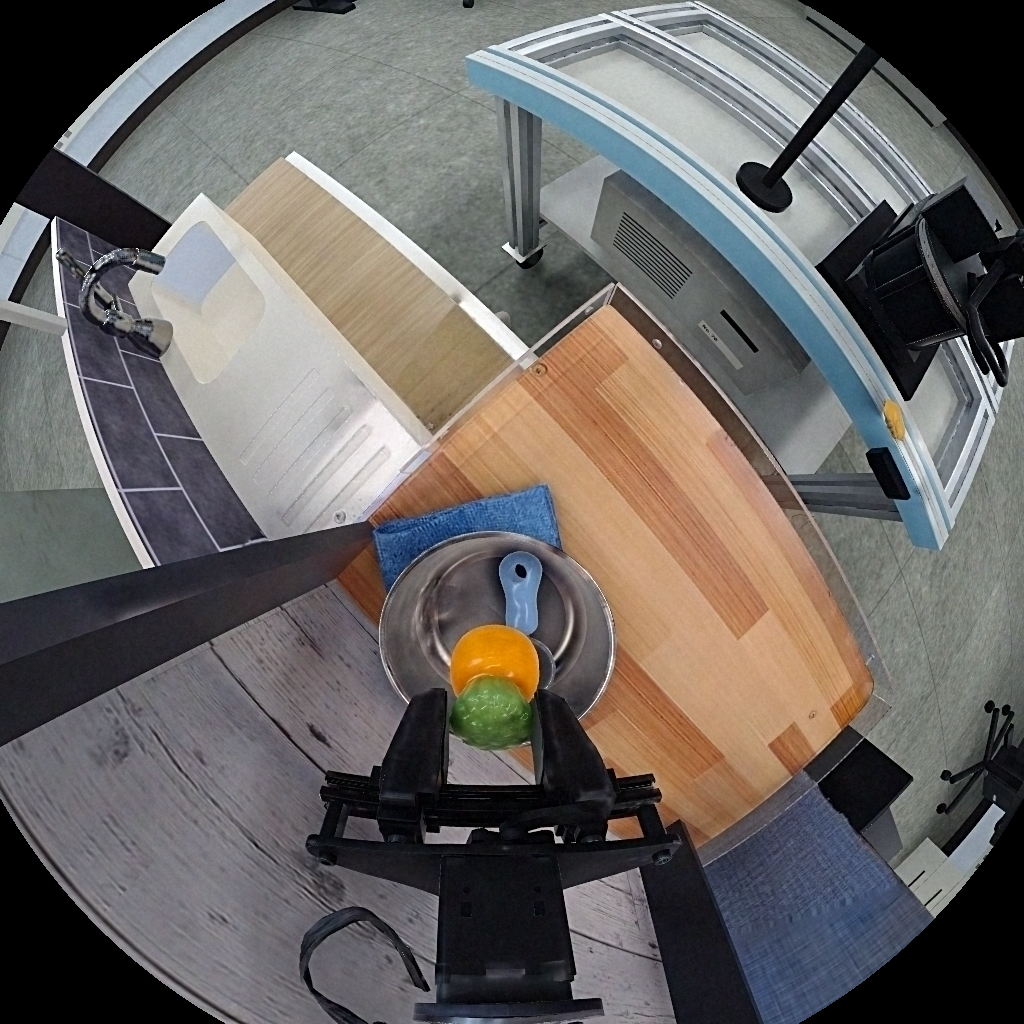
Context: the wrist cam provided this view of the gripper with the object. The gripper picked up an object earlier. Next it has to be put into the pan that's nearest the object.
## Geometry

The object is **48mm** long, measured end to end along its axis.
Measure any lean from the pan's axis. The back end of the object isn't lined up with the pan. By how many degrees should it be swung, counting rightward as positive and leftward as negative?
-6.1°
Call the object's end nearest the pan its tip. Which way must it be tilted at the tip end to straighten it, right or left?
right
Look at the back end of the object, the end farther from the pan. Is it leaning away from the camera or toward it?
Away
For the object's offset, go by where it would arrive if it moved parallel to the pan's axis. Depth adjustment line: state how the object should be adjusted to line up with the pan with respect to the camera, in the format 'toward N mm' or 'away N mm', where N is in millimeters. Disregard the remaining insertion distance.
away 1 mm
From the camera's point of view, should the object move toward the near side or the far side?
Toward the far side.
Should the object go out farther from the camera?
Yes
